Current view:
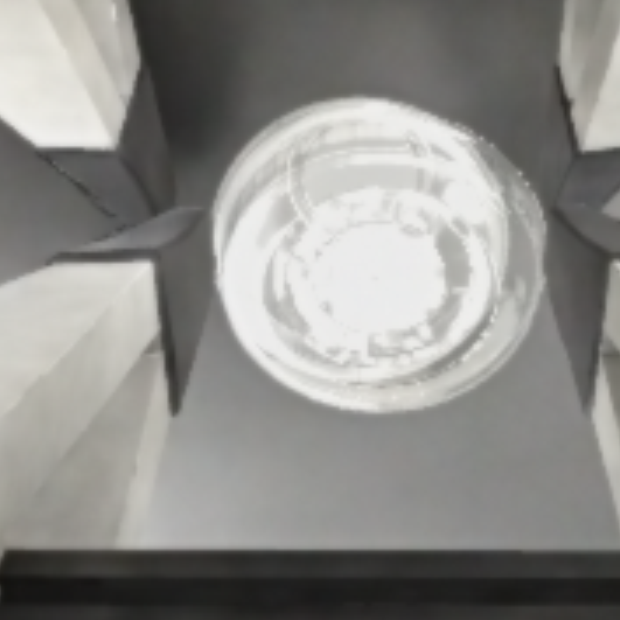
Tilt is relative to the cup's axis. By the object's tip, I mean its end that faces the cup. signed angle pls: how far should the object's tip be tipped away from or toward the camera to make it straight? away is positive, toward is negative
+12°
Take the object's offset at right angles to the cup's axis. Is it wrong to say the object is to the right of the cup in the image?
No
